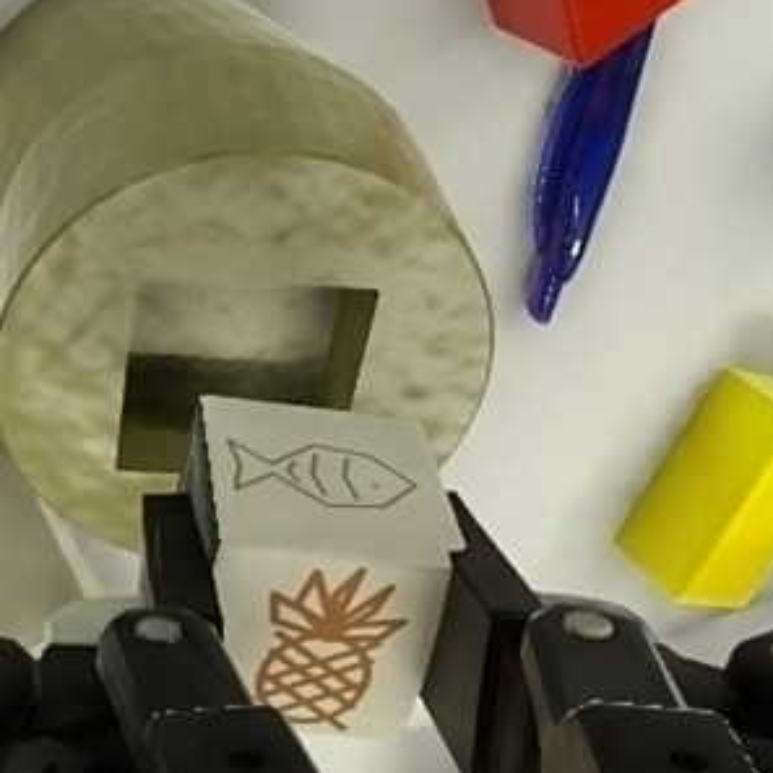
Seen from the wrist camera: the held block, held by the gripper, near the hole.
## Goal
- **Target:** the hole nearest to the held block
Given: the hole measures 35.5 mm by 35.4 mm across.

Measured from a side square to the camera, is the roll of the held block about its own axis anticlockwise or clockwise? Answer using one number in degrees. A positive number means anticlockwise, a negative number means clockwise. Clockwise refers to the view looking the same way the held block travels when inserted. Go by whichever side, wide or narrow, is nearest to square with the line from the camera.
-23
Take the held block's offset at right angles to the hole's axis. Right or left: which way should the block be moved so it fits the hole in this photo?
left
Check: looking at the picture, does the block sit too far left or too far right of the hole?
Too far right
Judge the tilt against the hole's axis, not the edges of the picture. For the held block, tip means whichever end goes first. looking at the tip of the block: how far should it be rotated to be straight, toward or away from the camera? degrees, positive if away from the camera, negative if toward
-3°
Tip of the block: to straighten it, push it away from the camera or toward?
Toward
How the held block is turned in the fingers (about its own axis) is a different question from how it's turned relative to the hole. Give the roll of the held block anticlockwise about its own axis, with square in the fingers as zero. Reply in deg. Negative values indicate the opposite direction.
-7
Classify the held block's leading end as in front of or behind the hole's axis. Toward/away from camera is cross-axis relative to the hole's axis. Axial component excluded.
Behind
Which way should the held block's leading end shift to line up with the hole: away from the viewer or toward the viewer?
Toward
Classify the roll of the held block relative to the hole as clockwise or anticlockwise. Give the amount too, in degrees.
Clockwise, 4°
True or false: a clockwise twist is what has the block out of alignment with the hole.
True
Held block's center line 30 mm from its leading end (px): (315, 645)
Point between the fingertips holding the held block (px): (291, 555)
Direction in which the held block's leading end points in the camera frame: [-0.01, -0.62, 0.78]
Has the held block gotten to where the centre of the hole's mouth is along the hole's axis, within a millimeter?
No
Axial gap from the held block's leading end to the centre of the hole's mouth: 23 mm
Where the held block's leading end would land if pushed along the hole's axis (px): (262, 398)
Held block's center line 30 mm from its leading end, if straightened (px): (319, 654)
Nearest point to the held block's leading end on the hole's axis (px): (260, 481)
